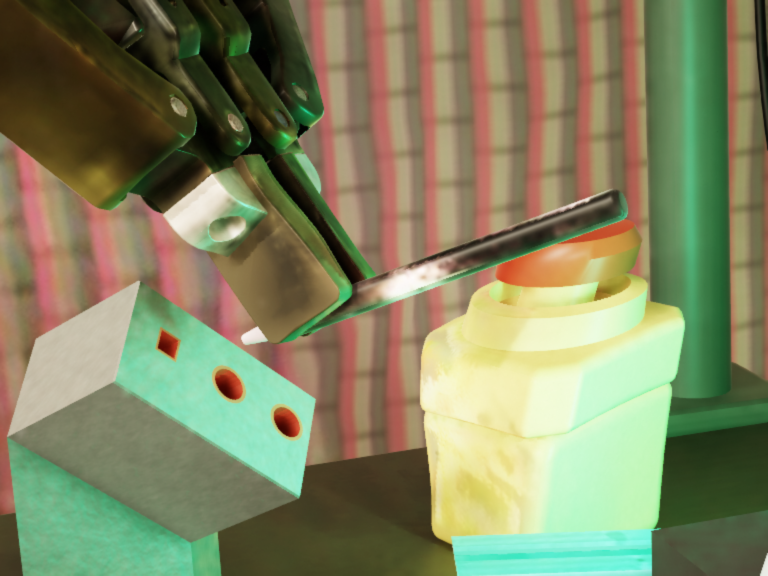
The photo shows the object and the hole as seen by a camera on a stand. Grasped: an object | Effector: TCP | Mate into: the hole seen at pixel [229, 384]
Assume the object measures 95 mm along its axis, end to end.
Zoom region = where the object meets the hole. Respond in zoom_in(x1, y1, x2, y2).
zoom_in(140, 290, 280, 430)
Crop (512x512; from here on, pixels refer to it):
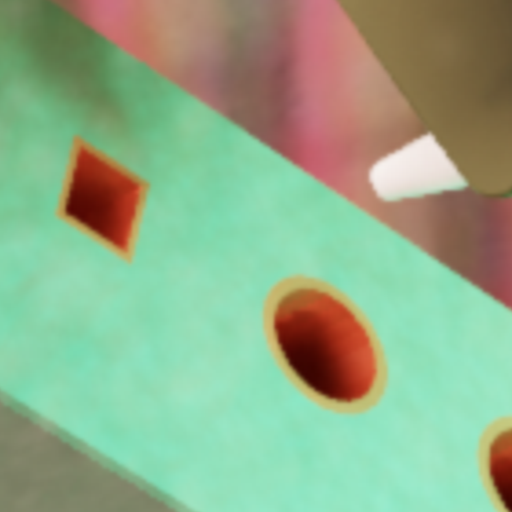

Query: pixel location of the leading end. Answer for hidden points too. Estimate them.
(380, 183)

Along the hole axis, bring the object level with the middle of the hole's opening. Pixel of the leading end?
(244, 251)

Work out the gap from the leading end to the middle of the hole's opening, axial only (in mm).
12.8 mm

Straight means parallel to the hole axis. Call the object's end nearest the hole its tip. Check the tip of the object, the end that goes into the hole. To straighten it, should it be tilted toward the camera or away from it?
Away from it

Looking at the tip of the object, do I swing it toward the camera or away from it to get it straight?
Away

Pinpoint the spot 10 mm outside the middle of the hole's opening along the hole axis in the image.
(431, 293)

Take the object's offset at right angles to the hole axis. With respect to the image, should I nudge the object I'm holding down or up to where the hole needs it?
down

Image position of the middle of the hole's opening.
(325, 344)

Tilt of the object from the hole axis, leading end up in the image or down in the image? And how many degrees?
Up, 6°

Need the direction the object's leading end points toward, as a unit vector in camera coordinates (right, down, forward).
[-0.86, 0.31, 0.41]

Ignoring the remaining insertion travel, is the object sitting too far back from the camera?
No.

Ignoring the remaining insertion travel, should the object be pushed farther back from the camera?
Yes.

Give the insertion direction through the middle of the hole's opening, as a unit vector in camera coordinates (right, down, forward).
[-0.73, 0.36, 0.59]
